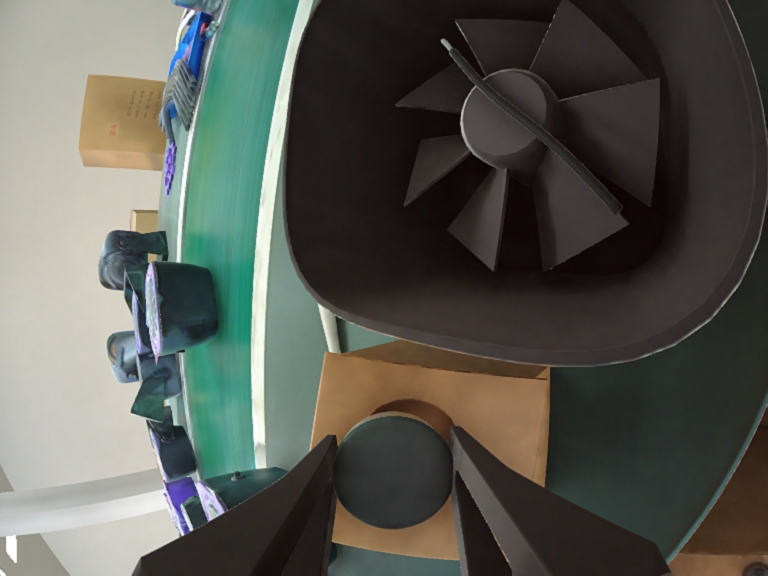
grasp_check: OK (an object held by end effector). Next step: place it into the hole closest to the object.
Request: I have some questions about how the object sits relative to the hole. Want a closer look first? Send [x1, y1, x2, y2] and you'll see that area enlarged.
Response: [270, 316, 530, 576]
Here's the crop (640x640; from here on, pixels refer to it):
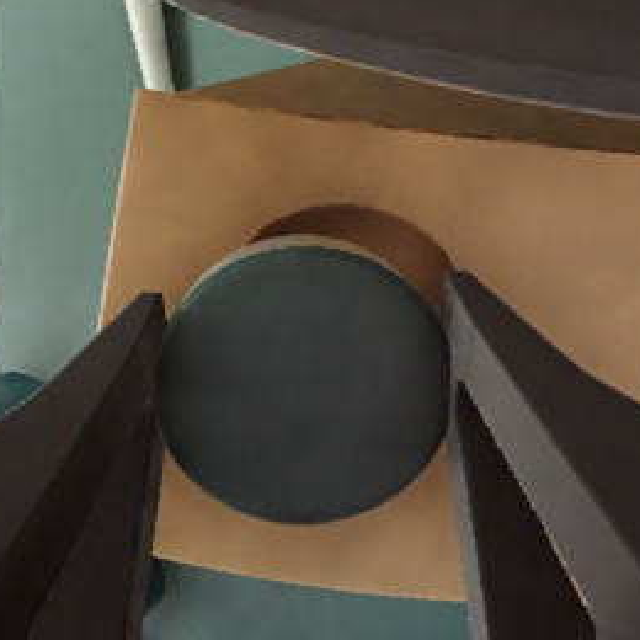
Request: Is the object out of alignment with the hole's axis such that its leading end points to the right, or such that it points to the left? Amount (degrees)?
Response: 5° left
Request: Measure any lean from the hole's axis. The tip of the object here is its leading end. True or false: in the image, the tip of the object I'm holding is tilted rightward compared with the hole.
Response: False
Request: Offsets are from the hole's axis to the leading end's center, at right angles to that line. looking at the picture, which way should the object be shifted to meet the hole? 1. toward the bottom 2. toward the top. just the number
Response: 2
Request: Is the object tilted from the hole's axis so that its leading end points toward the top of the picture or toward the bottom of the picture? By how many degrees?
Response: 1° up
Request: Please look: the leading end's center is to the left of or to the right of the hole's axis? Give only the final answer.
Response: left
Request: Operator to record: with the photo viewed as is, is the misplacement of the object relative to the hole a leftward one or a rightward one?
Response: Leftward
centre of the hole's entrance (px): [340, 334]
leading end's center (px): [302, 364]
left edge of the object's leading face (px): [166, 362]
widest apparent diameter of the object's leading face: 271 px
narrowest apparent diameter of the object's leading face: 249 px
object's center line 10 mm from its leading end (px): [303, 383]
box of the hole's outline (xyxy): [206, 204, 474, 456]
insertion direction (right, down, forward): [0.09, 0.27, 0.96]
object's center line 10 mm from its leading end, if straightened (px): [296, 382]
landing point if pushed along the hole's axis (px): [305, 353]
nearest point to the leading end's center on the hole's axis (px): [338, 345]
